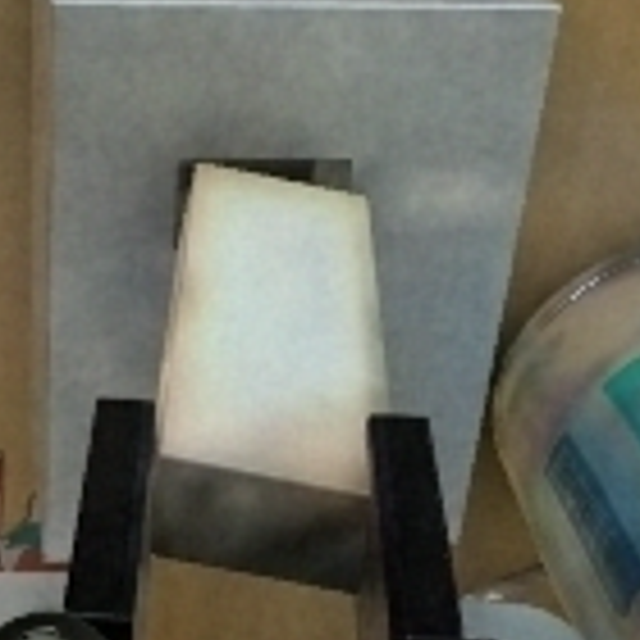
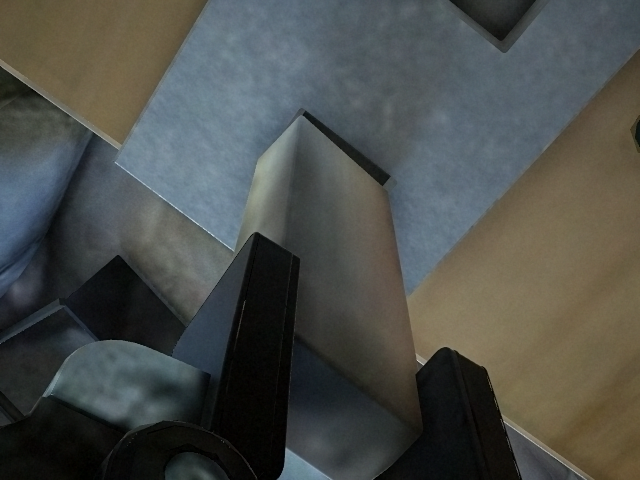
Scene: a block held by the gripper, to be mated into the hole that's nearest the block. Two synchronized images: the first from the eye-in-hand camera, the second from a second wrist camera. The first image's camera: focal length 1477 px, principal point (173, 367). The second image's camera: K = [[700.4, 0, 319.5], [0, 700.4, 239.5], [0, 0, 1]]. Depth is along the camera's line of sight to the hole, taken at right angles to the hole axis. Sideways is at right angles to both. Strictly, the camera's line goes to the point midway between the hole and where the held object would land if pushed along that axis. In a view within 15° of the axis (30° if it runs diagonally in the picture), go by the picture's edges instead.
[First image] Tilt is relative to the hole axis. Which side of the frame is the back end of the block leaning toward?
Left

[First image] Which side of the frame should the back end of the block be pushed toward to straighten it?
Right

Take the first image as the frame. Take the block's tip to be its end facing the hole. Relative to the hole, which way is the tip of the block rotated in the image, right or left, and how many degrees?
Right, 11.3 degrees

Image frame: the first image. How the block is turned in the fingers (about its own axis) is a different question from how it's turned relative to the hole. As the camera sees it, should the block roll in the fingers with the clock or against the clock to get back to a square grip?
against the clock

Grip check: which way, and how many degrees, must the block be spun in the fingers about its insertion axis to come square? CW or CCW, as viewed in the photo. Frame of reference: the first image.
CCW 9.3°

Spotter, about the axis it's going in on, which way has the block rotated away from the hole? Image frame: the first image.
Clockwise

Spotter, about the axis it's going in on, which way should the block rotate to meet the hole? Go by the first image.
Counterclockwise

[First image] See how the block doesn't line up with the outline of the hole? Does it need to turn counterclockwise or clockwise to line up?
counterclockwise
